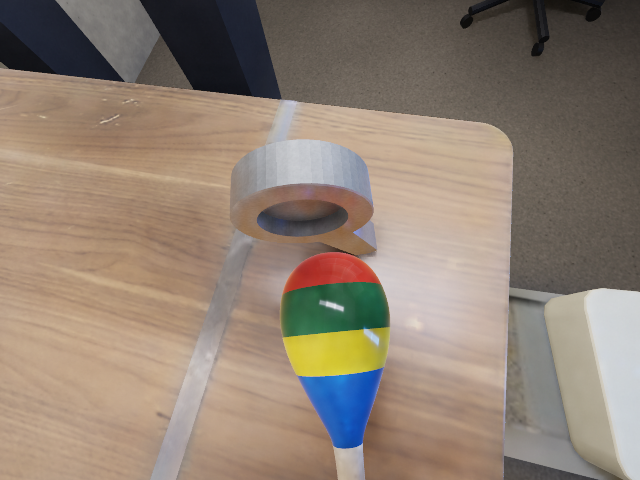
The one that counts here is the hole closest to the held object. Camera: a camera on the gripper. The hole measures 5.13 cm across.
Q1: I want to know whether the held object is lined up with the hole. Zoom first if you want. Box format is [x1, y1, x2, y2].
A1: [140, 110, 510, 480]
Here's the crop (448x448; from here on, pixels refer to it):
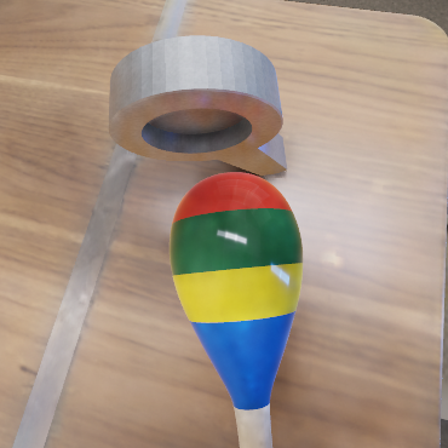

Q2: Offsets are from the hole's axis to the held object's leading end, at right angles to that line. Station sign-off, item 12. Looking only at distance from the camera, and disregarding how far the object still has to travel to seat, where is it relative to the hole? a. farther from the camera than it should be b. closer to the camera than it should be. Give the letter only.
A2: a

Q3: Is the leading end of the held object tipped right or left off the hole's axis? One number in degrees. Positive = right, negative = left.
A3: -1
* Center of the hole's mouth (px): [197, 134]
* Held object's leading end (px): [227, 175]
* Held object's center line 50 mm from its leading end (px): [239, 291]
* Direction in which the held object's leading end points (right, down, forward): [-0.09, -0.94, 0.32]
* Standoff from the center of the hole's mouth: 20.2 mm
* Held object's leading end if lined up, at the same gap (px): [199, 175]
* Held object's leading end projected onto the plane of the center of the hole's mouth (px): [224, 135]
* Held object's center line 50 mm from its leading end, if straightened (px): [237, 291]
